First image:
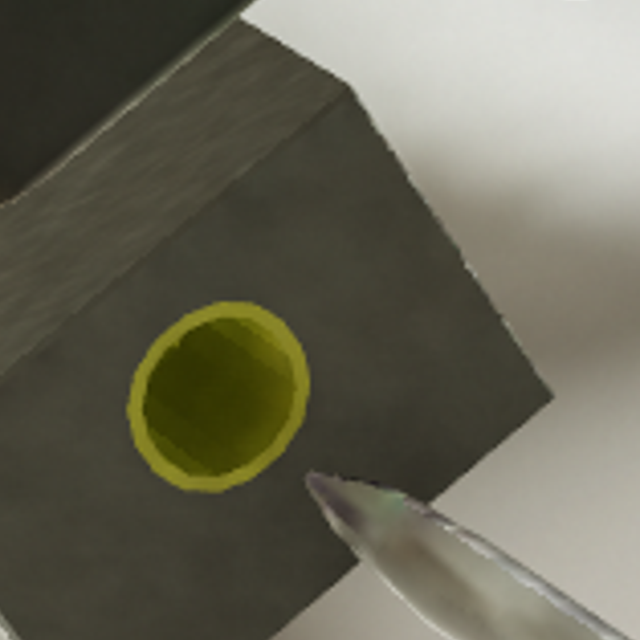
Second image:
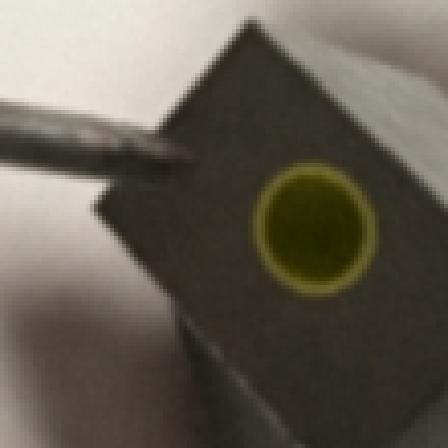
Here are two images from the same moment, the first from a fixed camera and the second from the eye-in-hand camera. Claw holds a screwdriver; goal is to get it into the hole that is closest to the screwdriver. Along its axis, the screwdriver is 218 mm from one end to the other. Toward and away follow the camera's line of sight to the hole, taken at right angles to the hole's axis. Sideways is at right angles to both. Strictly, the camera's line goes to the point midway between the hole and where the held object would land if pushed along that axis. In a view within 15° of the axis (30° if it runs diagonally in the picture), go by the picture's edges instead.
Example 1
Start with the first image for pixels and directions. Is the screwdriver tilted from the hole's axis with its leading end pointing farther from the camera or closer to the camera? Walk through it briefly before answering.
Leading end at (309, 478)
10 mm back along its center line: (404, 545)
If it were straight, that would be at (392, 537)
The difference has a component of 15.5 px farther from the camera
At about 15.2 px/mm, that's 15.5 / 15.2 = 1.0 mm
Its back end leans asin(1.0 / 10) = 6° that way, so its leading end points closer to the camera
Answer: closer
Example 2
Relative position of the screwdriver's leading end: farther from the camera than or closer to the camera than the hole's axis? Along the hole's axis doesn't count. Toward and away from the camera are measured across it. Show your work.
The first image: leading end at (309, 478), hole at (219, 397)
The second image: leading end at (201, 166), hole at (313, 228)
Let g be the gap along the axis, d the offset away from the first image's camera, and s the offset downward in the first image
s ≈ 0.8 mm
In the first image it looks 6.7 mm out along the axis: 0.54 g + 0.84 d = 6.7
In the second image it looks -2.3 mm across the axis (down is positive): 0.98 d - 0.21 s = -2.3
Solving: g = 15.8 mm, d = -2.2 mm
Answer: closer
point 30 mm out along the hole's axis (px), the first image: (463, 569)
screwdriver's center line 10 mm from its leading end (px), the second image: (123, 153)
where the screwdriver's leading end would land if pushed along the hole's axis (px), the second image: (315, 202)
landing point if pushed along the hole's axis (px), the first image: (185, 389)
